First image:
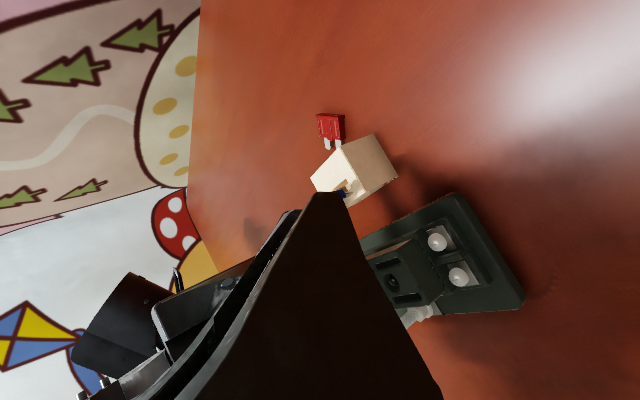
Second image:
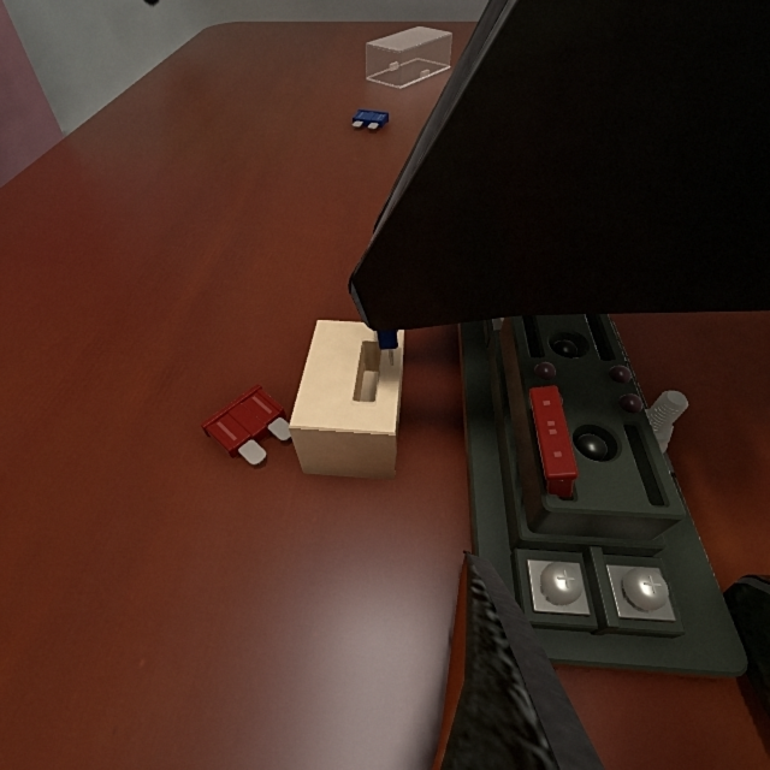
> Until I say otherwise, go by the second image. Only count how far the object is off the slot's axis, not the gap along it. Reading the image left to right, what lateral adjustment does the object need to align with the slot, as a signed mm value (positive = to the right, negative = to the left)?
-5.9 mm

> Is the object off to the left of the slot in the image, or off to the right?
It's off to the right.

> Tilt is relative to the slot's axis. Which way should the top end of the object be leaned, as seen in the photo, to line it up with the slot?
Right

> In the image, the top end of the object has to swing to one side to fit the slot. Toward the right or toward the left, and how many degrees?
Toward the right, 6°

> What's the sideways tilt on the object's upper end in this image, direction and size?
Left, 6°

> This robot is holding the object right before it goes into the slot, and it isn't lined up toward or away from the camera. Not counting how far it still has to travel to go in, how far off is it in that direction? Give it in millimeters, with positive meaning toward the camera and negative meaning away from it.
-4.6 mm

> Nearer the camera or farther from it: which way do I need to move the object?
Nearer the camera.

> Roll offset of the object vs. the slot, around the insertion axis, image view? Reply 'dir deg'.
ccw 5

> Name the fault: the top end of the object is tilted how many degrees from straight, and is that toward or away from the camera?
7 degrees away from the camera
